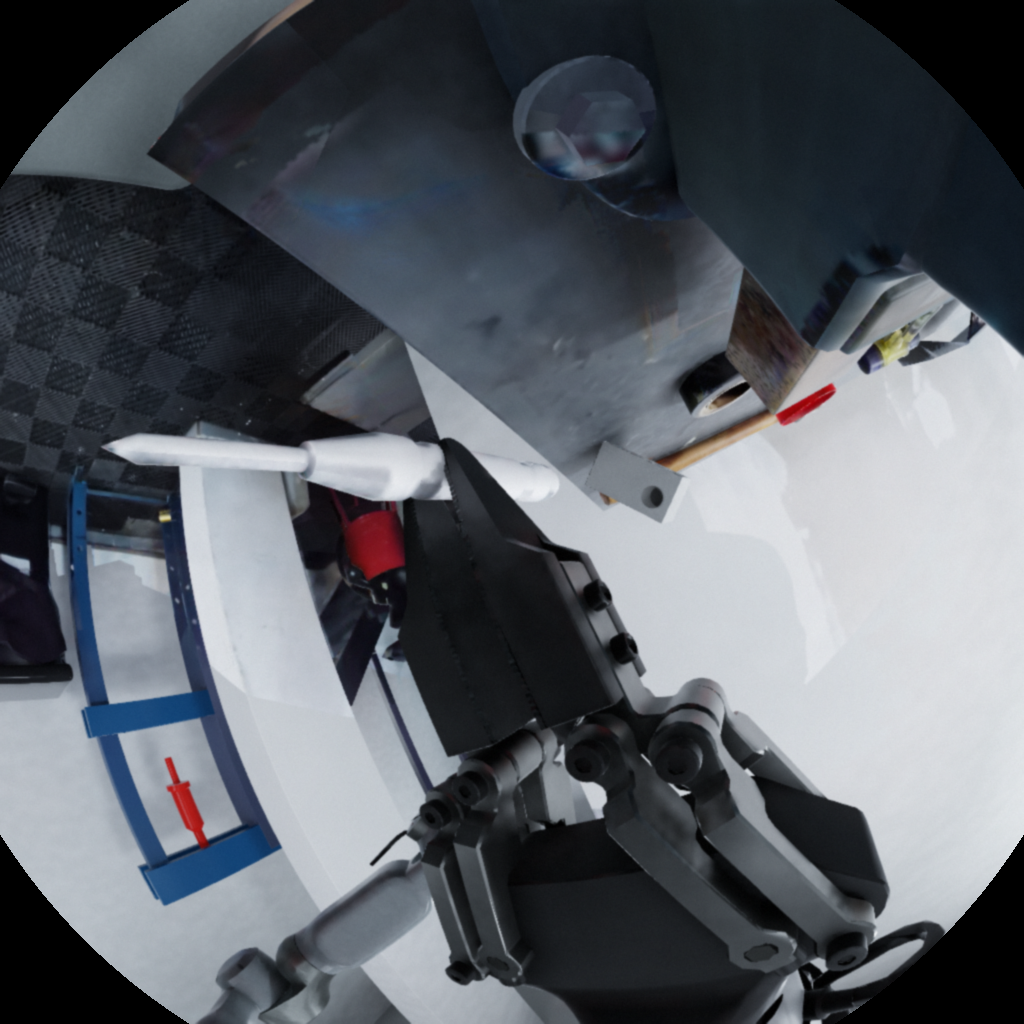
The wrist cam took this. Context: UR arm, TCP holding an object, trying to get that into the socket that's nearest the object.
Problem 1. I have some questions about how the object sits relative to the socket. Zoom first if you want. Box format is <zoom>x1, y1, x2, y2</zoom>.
<zoom>420, 350, 690, 620</zoom>
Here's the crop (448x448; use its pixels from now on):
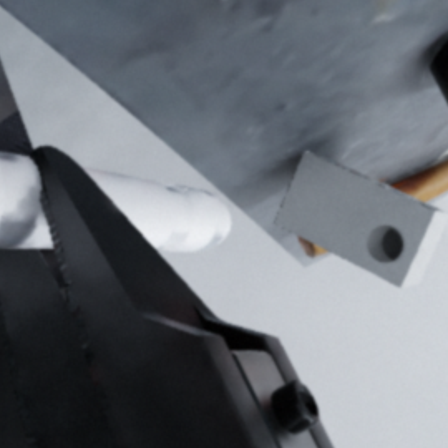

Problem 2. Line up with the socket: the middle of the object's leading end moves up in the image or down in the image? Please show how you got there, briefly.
Leading end at [211, 222], socket at [385, 244]
Gap along the axis ≈ 146.1 mm
Pushed straight in, it lands at [384, 231]
Its miss has a component of 12.4 px up in the image
Scale that way ≈ 2.5 px/mm
Offset = 12.4 / 2.5 = 5.0 mm
Answer: Down
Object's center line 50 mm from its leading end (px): [78, 208]
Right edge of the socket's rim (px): [403, 244]
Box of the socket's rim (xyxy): [366, 225, 403, 262]
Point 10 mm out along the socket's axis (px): [378, 244]
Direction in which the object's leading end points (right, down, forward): [0.46, -0.02, 0.89]
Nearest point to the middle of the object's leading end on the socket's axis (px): [213, 246]
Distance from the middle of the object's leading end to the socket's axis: 5.0 mm
